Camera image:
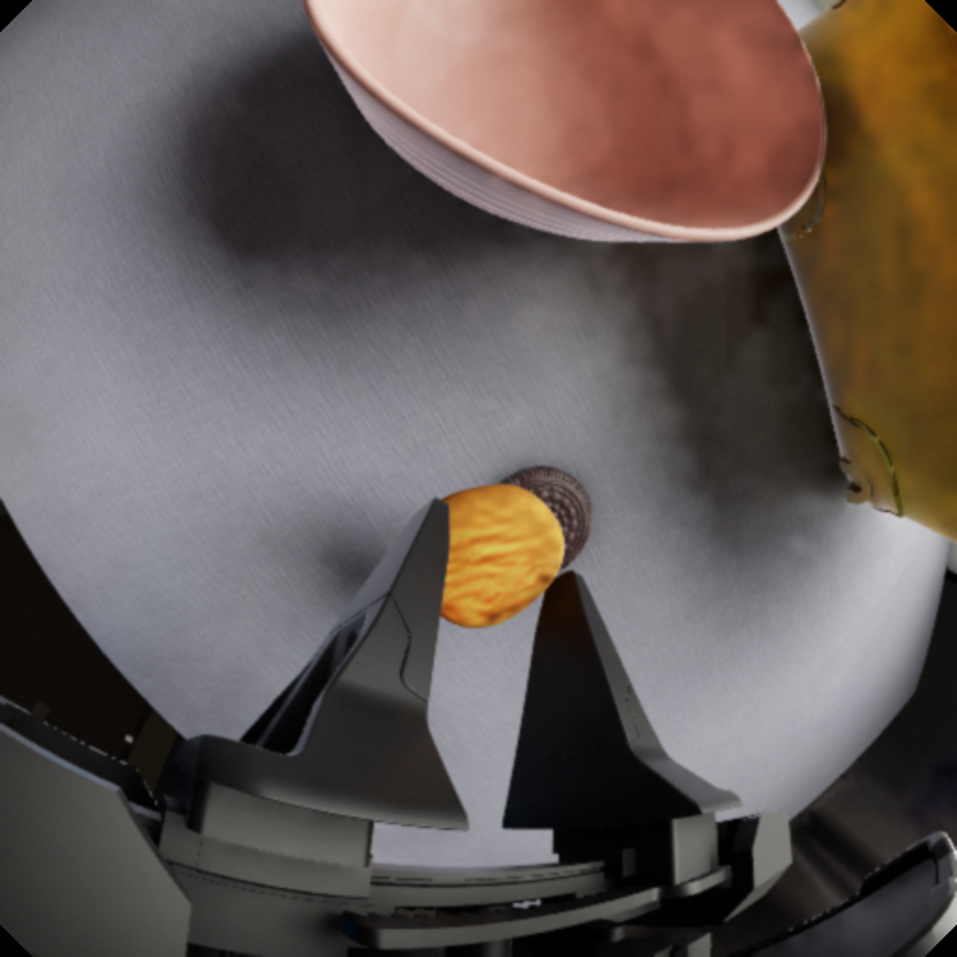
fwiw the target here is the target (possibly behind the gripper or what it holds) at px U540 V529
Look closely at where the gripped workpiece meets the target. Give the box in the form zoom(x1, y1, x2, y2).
zoom(260, 330, 620, 690)
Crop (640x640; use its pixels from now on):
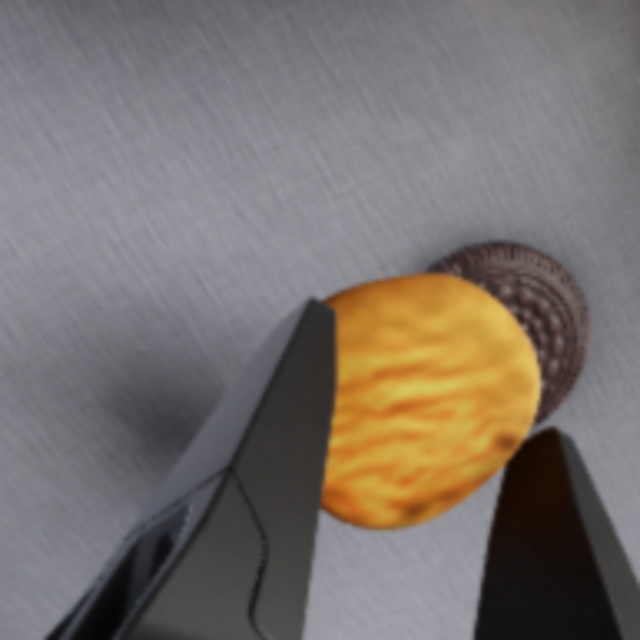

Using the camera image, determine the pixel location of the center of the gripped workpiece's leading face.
(397, 399)

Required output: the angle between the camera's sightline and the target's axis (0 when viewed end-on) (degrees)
29°

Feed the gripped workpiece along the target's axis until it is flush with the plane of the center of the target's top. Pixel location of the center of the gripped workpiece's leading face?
(361, 333)

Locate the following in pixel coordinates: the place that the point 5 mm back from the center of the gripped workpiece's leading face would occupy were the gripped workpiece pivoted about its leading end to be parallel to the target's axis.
(404, 413)

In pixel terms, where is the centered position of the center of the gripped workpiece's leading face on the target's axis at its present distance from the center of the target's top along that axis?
(558, 418)

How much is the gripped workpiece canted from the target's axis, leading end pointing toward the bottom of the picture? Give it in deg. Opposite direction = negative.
-7

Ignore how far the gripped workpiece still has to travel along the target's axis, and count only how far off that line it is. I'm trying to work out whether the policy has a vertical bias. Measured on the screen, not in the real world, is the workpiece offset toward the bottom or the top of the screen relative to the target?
Top

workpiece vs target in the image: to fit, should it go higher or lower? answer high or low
low
